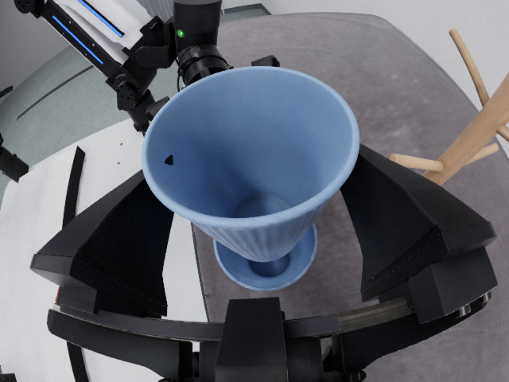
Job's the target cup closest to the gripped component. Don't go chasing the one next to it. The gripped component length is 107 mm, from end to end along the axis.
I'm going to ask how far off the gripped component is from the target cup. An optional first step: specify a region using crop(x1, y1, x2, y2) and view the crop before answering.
crop(110, 50, 420, 360)
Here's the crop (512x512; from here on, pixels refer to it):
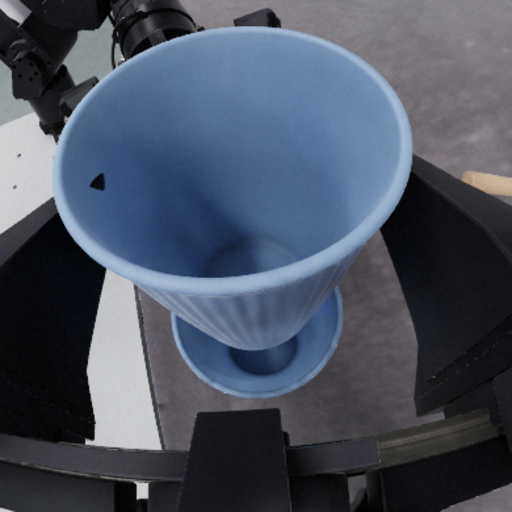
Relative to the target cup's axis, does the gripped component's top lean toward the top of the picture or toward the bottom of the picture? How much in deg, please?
Up, 6 degrees
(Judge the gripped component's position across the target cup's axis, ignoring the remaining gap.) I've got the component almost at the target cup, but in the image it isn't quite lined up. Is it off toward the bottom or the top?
top
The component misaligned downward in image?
No
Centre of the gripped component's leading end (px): (254, 292)
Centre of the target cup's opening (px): (256, 310)
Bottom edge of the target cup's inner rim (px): (257, 392)
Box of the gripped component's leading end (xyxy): [195, 240, 313, 350]
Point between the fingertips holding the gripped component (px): (233, 155)
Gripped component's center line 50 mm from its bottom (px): (245, 239)
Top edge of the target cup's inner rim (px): (255, 235)
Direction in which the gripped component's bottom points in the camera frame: [0.10, 0.50, 0.86]
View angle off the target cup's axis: 13 degrees
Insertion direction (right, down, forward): [0.09, 0.42, 0.90]
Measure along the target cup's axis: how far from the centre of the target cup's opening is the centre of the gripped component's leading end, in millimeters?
Can't tell exactly when looking along the axis: probably 0 to 16 mm. A look from the side would settle it.
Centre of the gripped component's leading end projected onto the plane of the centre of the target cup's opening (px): (254, 294)
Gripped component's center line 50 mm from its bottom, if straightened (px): (246, 252)
